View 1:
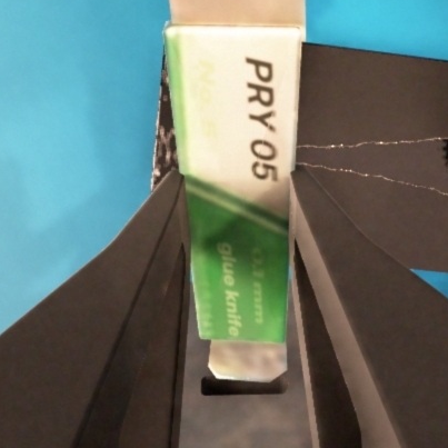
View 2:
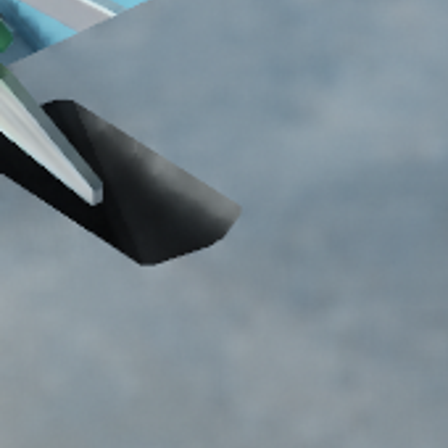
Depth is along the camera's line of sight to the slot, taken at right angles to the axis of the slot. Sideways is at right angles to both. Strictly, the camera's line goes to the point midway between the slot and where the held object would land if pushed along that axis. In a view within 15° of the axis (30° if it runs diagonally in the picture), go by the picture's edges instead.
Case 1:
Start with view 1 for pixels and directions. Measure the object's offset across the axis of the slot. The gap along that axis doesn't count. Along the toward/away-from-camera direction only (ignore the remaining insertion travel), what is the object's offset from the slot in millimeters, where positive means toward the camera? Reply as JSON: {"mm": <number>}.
{"mm": 2.6}
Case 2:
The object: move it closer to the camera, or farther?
Farther
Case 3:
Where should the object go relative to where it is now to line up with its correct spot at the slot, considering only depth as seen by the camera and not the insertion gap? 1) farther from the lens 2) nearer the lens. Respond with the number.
1
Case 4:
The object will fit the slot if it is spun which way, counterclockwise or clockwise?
counterclockwise
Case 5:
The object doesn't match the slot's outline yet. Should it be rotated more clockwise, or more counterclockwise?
It should be rotated more counterclockwise.
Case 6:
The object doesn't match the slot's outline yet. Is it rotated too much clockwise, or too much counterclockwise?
It's rotated too much clockwise.
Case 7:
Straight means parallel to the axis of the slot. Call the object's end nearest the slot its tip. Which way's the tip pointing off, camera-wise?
Away from the camera.
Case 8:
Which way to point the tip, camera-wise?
Toward the camera.
